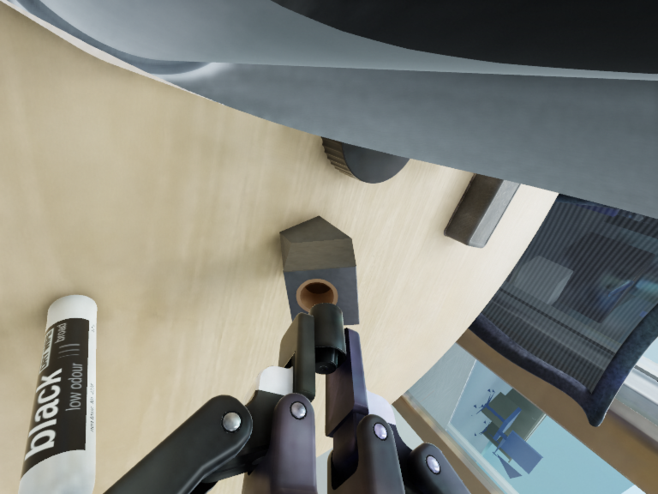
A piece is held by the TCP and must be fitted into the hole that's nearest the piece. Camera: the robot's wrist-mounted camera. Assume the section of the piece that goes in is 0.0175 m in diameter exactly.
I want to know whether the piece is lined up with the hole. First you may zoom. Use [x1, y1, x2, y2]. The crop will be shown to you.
[250, 230, 420, 400]
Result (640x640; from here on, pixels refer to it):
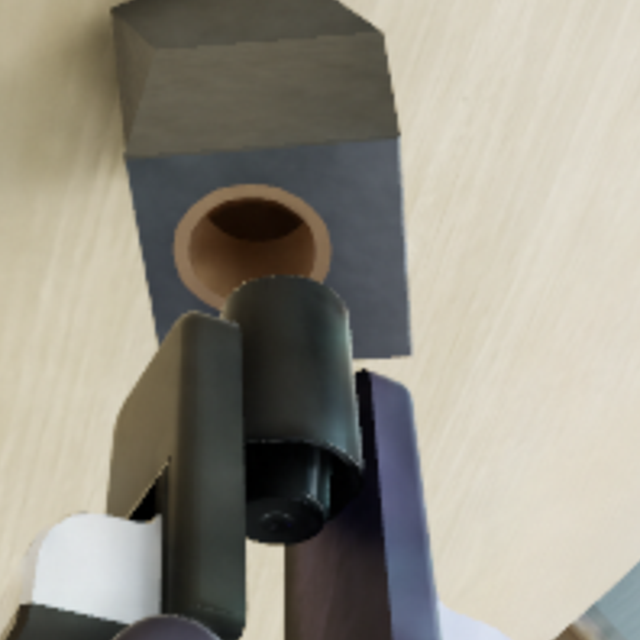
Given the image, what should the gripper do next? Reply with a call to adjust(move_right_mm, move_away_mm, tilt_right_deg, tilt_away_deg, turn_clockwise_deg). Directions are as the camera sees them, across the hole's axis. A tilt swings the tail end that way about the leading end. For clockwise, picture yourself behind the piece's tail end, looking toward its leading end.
adjust(-4.7, 5.4, 0, -13, 0)
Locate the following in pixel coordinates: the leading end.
(284, 315)
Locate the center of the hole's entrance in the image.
(252, 252)
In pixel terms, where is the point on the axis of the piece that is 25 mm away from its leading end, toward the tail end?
(278, 504)
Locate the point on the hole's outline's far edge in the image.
(250, 304)
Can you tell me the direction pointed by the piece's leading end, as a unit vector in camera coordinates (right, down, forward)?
[0.02, -0.61, 0.79]
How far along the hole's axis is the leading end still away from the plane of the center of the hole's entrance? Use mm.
21 mm
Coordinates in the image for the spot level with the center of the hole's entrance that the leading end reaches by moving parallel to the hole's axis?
(287, 222)
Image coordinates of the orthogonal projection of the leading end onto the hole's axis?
(245, 348)
